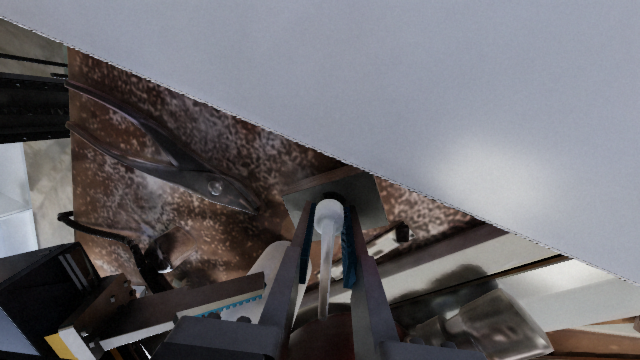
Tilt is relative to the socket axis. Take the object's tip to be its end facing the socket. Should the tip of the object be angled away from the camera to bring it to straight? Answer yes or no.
yes
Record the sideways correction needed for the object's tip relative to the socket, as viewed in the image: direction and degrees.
Right, 7°
